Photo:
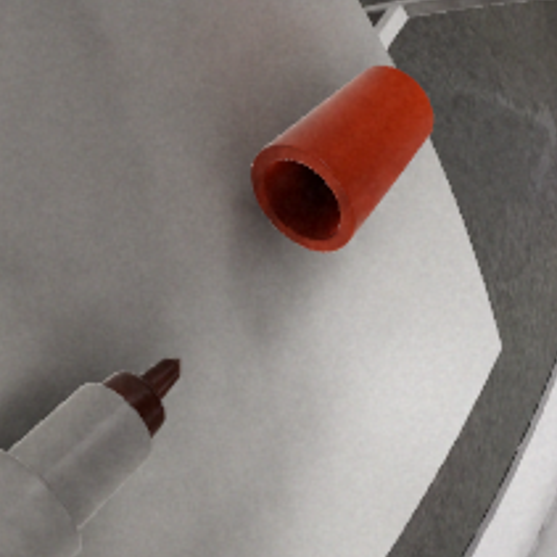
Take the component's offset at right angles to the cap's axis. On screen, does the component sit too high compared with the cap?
No
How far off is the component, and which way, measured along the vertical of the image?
3 mm toward the bottom
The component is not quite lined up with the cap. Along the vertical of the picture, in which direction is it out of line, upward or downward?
Downward
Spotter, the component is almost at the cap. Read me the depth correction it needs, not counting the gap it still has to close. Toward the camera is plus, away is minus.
+3 mm
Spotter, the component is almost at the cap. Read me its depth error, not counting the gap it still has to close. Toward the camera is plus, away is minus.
-3 mm
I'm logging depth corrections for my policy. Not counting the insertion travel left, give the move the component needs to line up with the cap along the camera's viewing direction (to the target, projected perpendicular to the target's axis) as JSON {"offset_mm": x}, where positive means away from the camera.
{"offset_mm": -3}
